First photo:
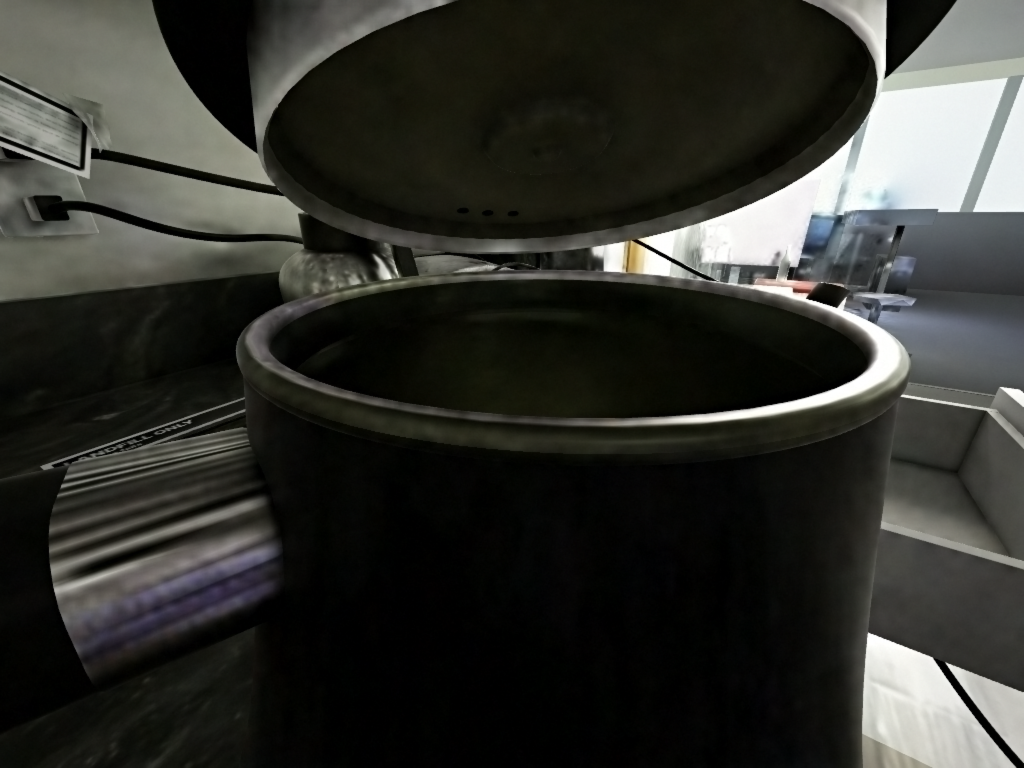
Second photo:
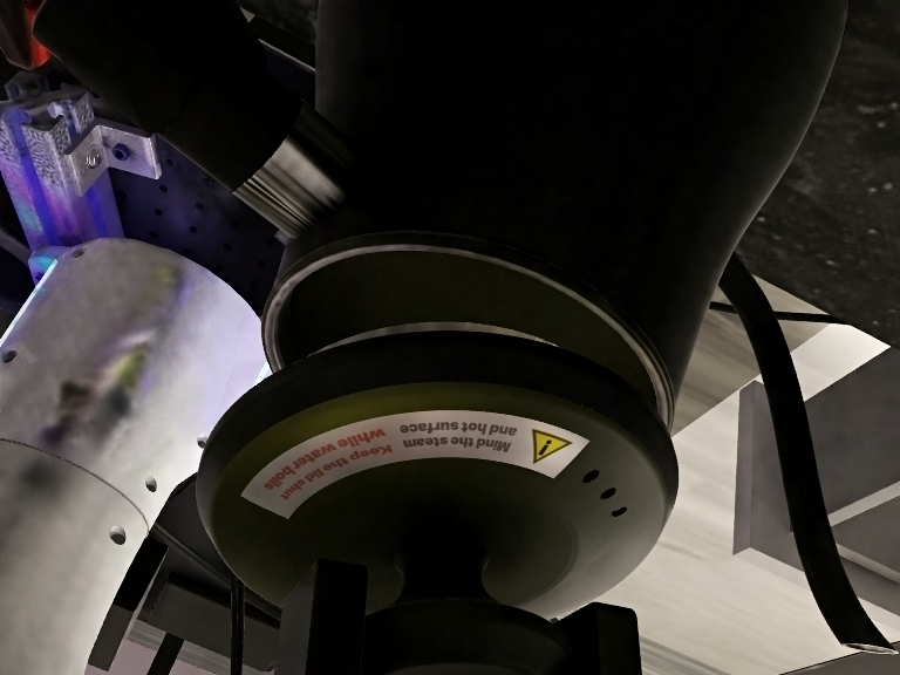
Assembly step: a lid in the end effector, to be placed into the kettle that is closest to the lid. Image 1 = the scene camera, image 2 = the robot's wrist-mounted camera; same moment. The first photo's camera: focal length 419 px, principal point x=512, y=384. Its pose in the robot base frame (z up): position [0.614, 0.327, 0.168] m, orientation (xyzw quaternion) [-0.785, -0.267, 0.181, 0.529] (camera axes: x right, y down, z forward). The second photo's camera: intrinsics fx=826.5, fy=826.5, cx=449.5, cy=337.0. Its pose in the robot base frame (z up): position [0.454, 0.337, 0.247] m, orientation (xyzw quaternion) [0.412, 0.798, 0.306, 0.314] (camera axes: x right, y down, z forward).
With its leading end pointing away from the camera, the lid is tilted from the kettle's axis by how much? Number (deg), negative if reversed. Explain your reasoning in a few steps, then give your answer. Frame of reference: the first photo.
If it were straight, the lid would be seen about 92° from end-on
It's seen about 109° from end-on
Its back end leans 109 - 92 = 17° away from the camera, so its leading end points toward the camera
So: -17
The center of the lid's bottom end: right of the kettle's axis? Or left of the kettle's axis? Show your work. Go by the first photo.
Leading end at x=549, y=195, kettle at x=551, y=302
Gap along the axis ≈ 14.7 mm
Pushed straight in, it lands at x=546, y=302
Its miss has a component of 5.6 px left
Scale that way ≈ 6.67 px/mm
Offset = 5.6 / 6.67 = 0.8 mm
So: Left
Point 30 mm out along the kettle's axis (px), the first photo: x=560, y=60
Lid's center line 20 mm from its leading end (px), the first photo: x=541, y=41
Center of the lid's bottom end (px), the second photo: x=437, y=456
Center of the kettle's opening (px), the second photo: x=457, y=395
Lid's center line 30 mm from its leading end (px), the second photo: x=443, y=609
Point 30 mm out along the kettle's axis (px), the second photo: x=415, y=532
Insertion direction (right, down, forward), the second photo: [0.25, -0.75, 0.61]
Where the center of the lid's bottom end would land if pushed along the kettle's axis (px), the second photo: x=457, y=392
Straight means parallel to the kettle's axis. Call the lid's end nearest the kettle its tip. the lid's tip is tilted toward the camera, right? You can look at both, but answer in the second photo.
no
